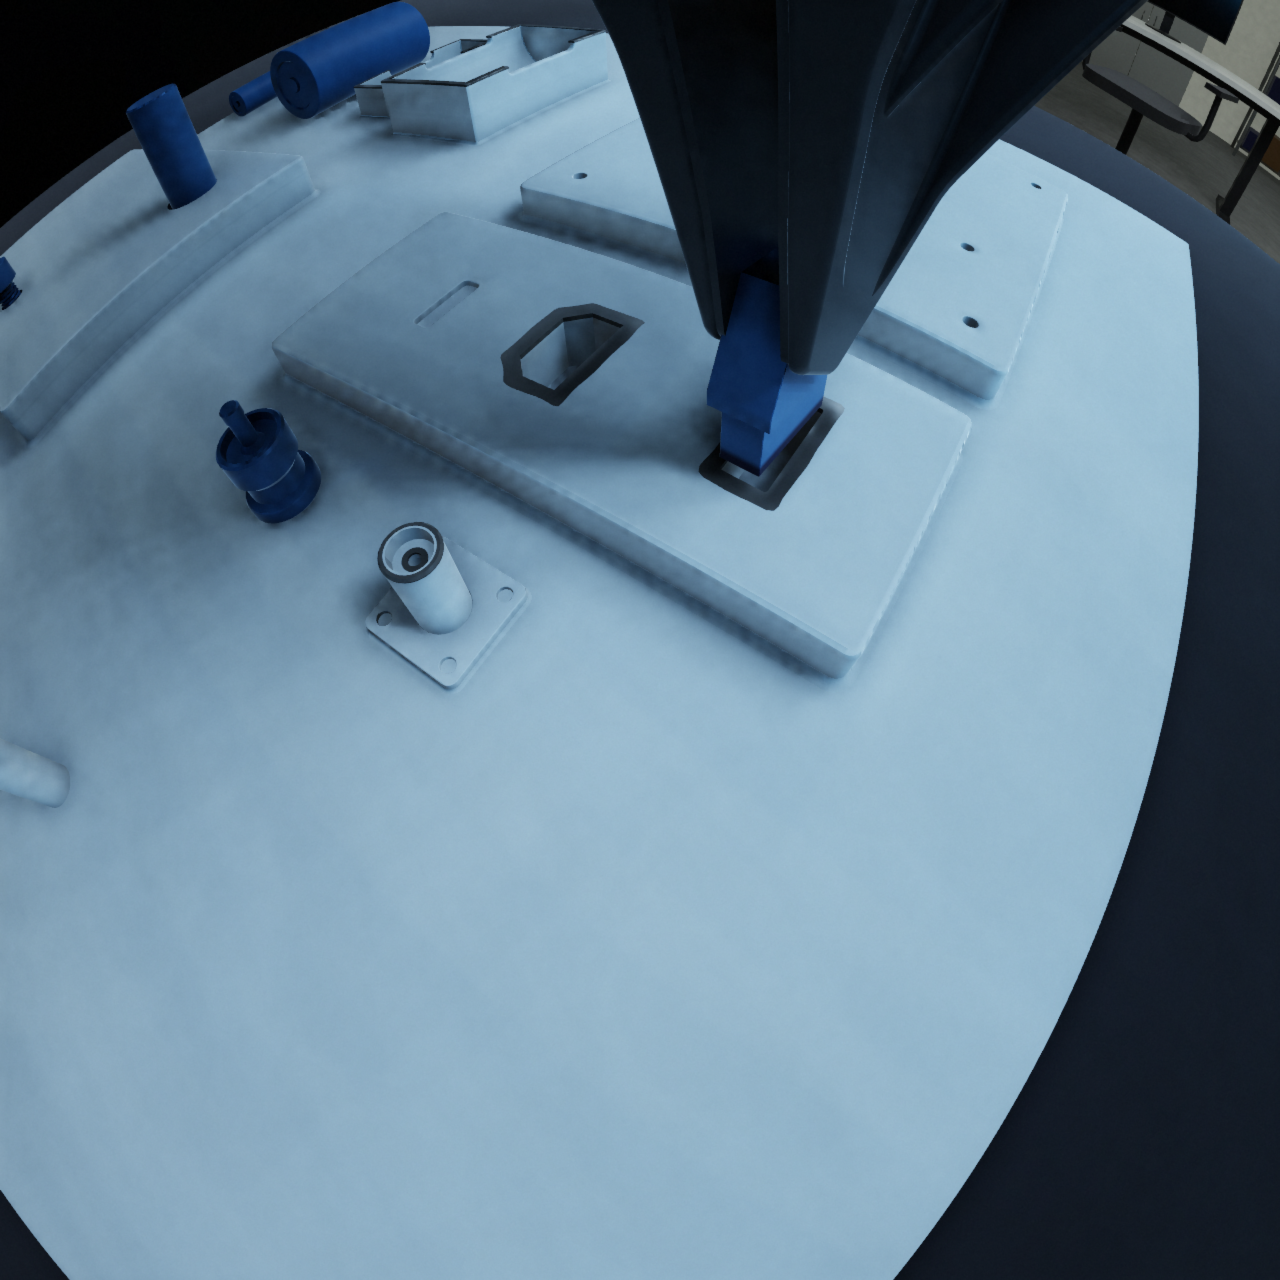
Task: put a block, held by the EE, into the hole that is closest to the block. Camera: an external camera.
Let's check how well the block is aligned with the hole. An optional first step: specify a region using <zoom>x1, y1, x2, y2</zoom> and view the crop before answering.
<zoom>660, 310, 850, 500</zoom>
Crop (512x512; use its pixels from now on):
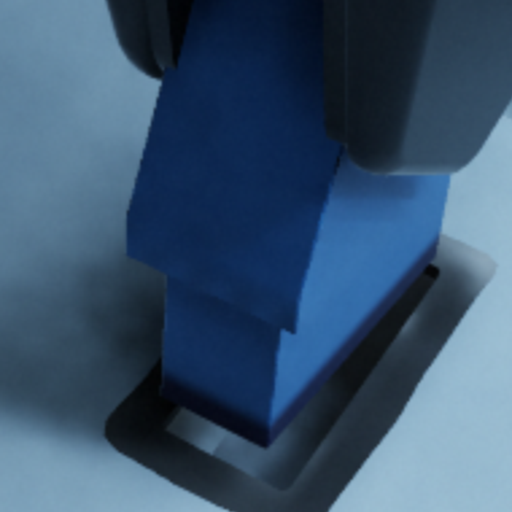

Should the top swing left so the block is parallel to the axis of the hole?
No

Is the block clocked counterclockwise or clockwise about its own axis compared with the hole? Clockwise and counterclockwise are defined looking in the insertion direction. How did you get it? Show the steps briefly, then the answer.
Across its lower end, its midline runs from (254, 296) to (356, 346)
Matched to the hole, that would run from (252, 298) to (358, 344)
So it's rolled about 3° clockwise
=> Clockwise

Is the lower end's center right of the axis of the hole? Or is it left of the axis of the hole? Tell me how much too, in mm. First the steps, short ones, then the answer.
Lower end at (305, 321), hole at (308, 343)
Gap along the axis ≈ 1.5 mm
Pushed straight in, it lands at (301, 339)
Its miss has a component of 8.6 px left
Scale that way ≈ 18.8 px/mm
Offset = 8.6 / 18.8 = 0.5 mm
=> Left, 0.5 mm

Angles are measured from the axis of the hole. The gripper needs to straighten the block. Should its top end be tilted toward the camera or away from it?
toward

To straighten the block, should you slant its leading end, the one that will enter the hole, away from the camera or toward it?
away

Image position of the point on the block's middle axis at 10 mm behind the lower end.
(323, 175)

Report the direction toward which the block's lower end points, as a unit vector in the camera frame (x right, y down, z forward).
[0.06, 0.47, 0.88]

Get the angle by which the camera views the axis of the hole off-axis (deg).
42 degrees
